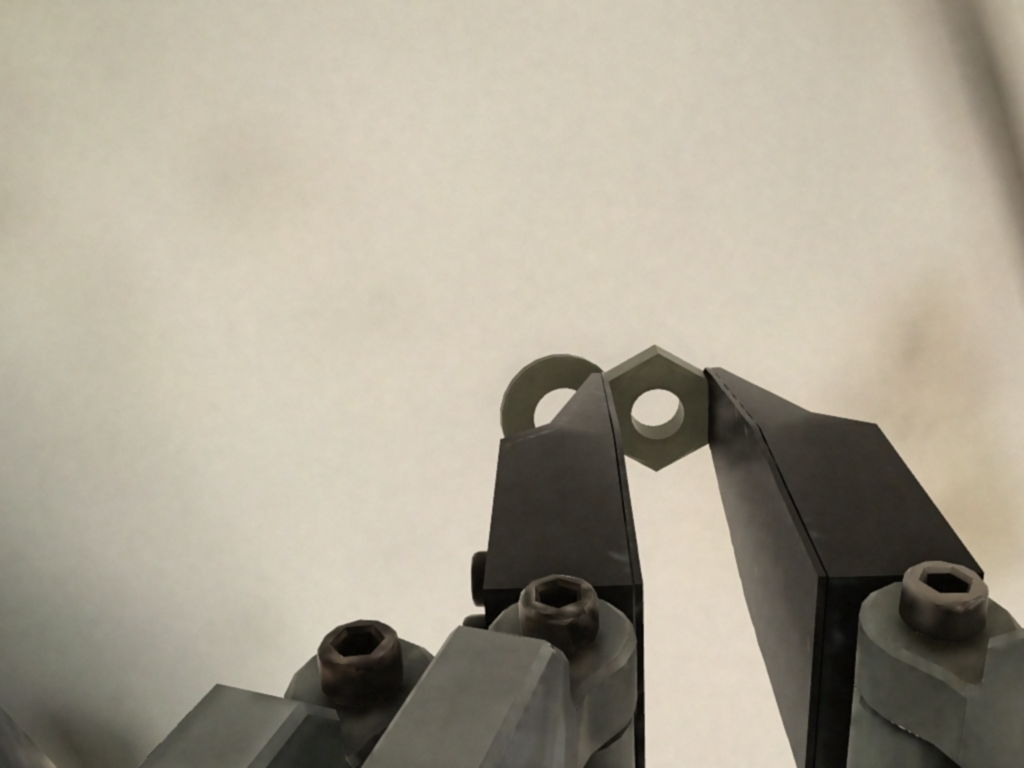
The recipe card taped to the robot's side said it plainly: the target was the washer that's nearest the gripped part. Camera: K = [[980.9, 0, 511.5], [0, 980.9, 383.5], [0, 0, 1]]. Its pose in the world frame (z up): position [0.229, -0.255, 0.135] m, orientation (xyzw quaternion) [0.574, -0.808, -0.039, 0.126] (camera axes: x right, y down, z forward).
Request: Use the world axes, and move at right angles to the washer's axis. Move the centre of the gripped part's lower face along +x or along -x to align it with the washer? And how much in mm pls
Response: -x, 0.2 mm
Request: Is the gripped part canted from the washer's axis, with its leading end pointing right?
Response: Yes
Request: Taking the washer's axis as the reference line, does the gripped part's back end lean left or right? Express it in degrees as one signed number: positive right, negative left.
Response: -12
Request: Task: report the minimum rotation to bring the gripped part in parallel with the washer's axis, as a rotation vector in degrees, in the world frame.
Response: [12, 0, 0]
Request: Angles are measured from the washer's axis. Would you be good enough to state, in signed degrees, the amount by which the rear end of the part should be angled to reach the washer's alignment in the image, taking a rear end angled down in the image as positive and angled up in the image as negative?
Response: -4°
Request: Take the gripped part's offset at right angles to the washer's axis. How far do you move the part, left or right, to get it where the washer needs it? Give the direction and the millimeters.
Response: 10.8 mm left
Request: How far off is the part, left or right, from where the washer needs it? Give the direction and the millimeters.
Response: 10.8 mm right
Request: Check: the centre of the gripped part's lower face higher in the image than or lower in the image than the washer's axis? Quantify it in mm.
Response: Higher, 3.7 mm
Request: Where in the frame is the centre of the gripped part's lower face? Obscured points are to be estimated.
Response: (653, 400)
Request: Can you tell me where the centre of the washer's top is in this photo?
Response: (563, 417)
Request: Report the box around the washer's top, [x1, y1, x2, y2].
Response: [502, 356, 622, 476]
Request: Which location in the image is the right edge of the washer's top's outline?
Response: (622, 414)
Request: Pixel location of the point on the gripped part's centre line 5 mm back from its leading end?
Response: (656, 412)
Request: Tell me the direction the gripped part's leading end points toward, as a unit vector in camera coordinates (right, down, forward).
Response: [0.04, -0.28, 0.96]
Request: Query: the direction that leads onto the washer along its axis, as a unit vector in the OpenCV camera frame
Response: [-0.16, -0.21, 0.97]
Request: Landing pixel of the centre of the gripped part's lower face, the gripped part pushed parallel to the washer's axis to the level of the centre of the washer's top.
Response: (637, 389)
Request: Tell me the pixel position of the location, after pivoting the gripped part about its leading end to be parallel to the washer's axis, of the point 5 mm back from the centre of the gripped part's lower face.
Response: (664, 409)
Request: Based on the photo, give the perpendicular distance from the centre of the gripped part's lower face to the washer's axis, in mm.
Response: 11.4 mm
